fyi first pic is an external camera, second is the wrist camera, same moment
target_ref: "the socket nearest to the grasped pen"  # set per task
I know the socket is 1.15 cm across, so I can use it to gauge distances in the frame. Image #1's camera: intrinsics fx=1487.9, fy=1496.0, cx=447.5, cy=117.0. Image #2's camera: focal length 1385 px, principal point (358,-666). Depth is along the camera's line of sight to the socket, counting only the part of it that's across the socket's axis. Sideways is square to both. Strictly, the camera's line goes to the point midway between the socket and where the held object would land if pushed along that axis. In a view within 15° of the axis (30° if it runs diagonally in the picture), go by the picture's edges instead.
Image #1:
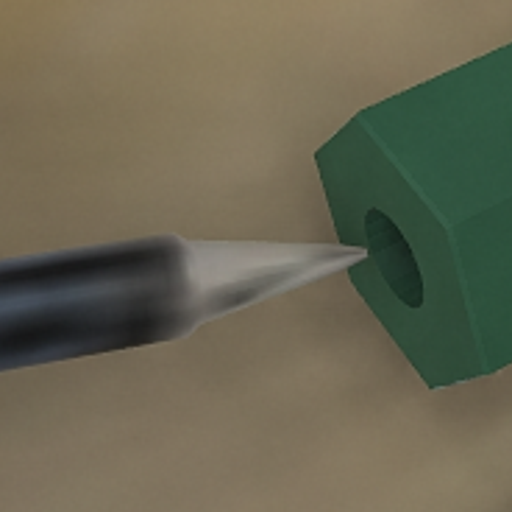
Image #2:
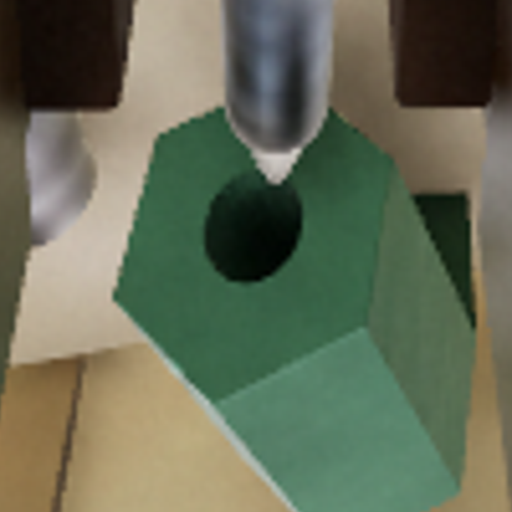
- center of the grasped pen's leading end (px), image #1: (366,252)
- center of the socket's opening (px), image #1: (393,258)
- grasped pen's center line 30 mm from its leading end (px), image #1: (86,300)
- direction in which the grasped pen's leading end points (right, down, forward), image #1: [0.92, -0.13, 0.37]
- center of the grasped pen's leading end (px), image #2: (276,179)
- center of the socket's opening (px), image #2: (253,224)
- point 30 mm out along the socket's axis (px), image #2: (171,95)
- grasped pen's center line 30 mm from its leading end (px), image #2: (277,56)
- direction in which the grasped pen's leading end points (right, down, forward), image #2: [-0.04, 0.79, 0.61]
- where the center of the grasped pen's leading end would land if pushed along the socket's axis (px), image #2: (278,183)
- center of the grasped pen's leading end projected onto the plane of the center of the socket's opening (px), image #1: (373,249)
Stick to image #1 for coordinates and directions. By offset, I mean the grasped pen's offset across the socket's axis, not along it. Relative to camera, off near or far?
Far
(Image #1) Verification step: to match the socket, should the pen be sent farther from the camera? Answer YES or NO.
NO
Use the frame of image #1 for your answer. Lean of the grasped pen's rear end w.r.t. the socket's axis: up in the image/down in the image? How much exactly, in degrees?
up, 16°
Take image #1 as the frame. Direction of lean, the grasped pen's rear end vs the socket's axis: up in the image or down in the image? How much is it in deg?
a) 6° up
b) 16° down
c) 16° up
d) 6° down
c
